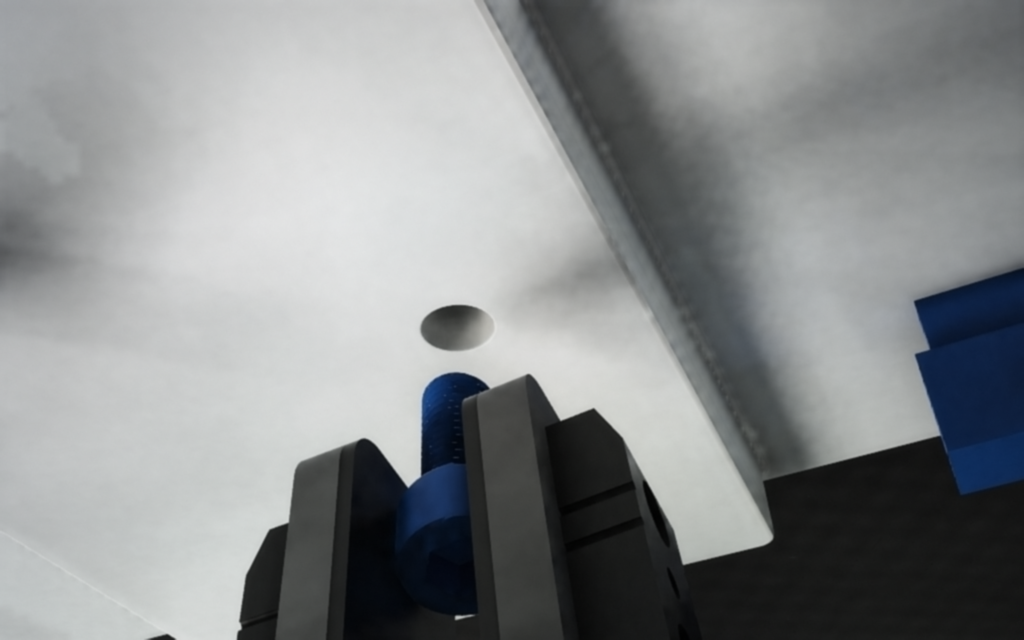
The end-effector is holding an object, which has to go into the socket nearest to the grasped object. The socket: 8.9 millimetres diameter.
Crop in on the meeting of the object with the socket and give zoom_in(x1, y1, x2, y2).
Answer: zoom_in(210, 90, 760, 640)
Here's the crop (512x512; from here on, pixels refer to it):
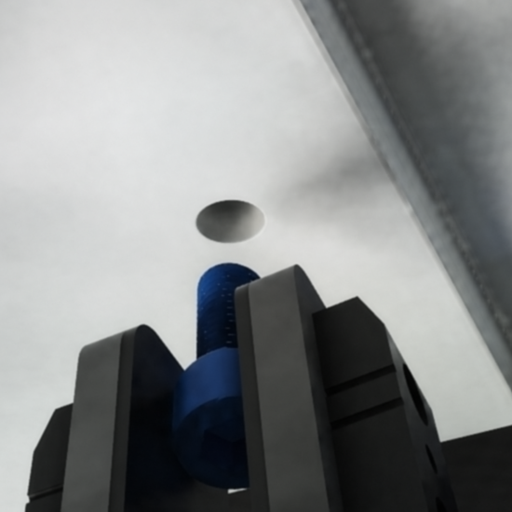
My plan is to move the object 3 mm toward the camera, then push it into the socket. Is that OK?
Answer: Not yet. That move goes the wrong way. Swing the object's back end 20 deg away from the camera, pivoting on its leading end. Move the object 3 mm away from the camera. Then guide it straight in.
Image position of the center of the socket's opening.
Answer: [230, 222]
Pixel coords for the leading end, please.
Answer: [230, 288]
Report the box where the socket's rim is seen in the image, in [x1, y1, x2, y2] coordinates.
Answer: [196, 201, 264, 243]
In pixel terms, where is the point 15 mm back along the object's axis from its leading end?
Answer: [232, 363]
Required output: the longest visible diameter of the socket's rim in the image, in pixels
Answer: 68
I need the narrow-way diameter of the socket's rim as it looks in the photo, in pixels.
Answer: 42
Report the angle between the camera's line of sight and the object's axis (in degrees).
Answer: 34
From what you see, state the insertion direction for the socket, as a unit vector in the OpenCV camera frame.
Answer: [-0.06, -0.78, 0.63]
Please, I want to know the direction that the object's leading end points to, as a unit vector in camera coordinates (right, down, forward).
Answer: [-0.06, -0.51, 0.86]
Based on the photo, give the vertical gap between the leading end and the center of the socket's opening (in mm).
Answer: 13
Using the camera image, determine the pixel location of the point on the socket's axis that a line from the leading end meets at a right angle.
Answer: [233, 302]
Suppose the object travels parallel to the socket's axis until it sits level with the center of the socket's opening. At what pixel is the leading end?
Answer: [227, 208]
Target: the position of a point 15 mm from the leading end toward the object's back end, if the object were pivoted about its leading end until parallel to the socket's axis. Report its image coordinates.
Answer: [233, 394]
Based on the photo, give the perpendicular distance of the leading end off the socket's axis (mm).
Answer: 3
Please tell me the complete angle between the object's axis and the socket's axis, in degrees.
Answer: 20
